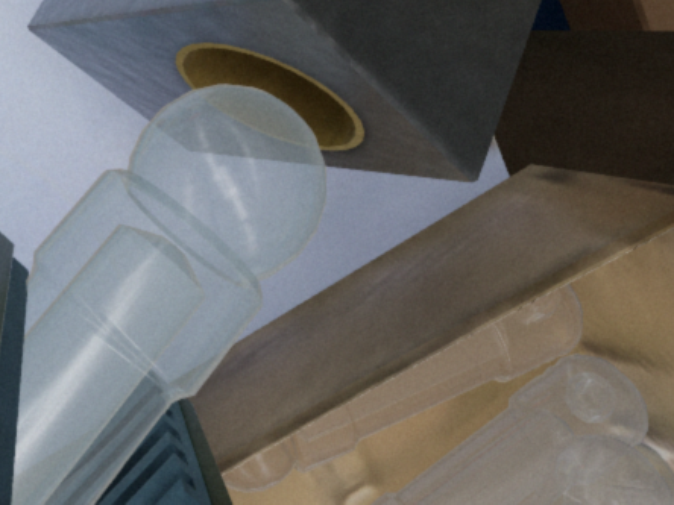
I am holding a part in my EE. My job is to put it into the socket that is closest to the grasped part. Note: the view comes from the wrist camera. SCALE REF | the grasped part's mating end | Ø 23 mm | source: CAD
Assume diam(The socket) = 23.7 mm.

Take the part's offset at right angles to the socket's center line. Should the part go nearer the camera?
No
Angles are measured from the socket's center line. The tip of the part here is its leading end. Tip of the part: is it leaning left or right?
Right.
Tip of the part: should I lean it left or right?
Left.
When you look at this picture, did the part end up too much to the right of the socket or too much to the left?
right
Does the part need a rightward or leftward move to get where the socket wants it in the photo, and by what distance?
Leftward, 2.7 mm
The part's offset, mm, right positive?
2.7 mm
